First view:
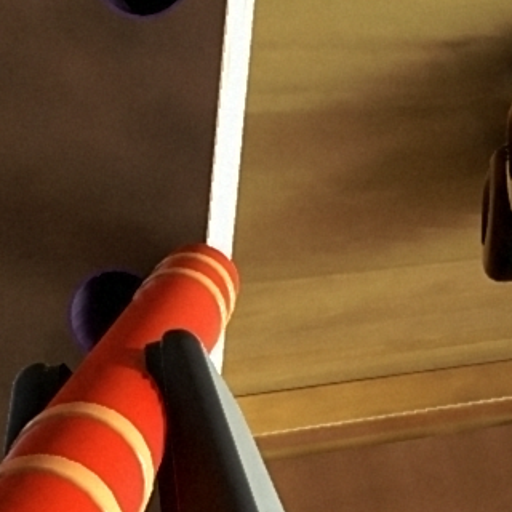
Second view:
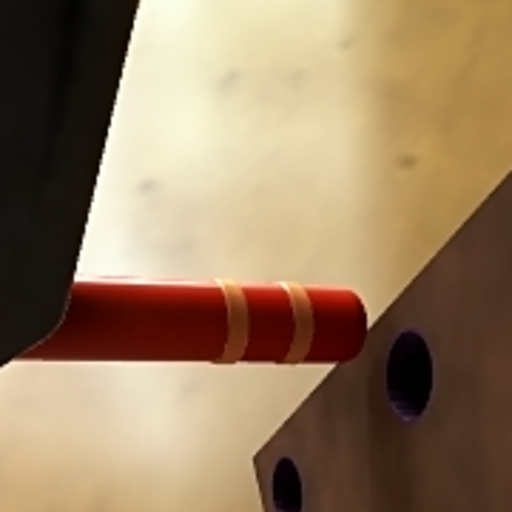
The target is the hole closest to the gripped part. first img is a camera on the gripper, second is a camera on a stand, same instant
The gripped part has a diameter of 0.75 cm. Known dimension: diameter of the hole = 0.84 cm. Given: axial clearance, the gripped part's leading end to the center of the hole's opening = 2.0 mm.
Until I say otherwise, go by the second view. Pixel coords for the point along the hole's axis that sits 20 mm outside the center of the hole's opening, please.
[216, 377]
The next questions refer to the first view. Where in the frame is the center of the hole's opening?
[116, 316]
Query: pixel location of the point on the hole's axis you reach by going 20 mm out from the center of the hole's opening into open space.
[75, 362]
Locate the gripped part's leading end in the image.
[200, 280]
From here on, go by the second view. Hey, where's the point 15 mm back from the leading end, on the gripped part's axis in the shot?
[218, 322]
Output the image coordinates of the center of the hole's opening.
[408, 376]
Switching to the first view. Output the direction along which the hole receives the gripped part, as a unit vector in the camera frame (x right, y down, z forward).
[0.10, -0.18, 0.98]
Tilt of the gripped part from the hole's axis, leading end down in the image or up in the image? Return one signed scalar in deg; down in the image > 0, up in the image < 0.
-3
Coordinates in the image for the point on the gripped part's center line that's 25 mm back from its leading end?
[157, 348]
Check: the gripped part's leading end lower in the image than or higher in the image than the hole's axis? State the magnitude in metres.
0.004 m higher
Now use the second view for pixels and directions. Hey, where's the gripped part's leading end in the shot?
[354, 326]
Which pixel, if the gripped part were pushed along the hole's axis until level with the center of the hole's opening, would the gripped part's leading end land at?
[371, 326]
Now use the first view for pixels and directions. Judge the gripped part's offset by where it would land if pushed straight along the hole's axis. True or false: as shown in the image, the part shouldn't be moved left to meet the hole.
False
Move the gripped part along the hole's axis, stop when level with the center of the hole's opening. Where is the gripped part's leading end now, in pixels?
[202, 276]
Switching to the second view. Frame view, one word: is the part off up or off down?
up
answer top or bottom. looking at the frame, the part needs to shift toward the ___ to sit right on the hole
bottom
